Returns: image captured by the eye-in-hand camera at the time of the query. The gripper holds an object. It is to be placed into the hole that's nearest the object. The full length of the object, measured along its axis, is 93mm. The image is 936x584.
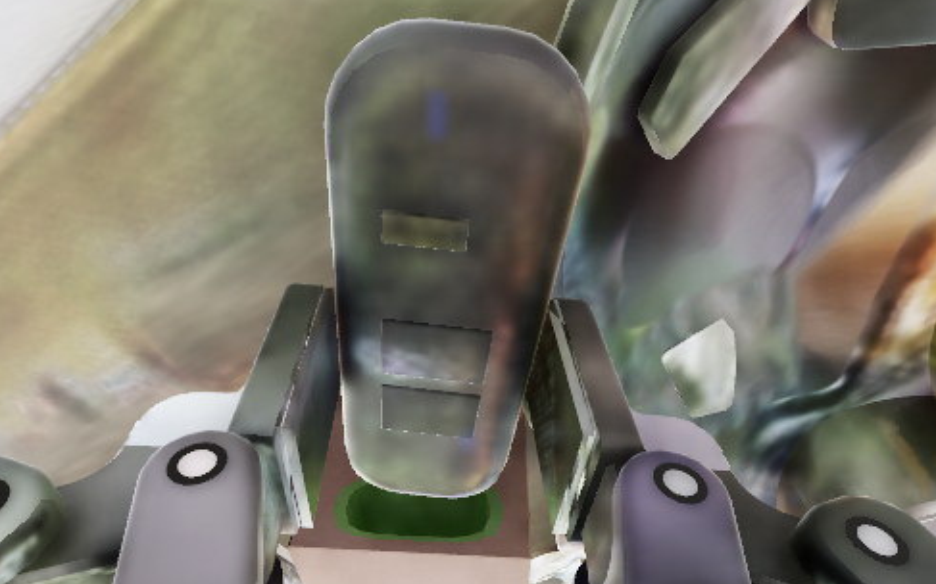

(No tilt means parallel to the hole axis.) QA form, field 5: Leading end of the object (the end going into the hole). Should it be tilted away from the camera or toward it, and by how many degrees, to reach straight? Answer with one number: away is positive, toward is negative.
-2°
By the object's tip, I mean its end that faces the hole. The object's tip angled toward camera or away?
away
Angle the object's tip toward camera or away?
toward
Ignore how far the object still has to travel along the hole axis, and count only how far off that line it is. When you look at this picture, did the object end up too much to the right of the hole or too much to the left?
right
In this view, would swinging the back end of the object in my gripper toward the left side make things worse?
No
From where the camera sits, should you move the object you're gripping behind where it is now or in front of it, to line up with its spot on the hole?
Behind
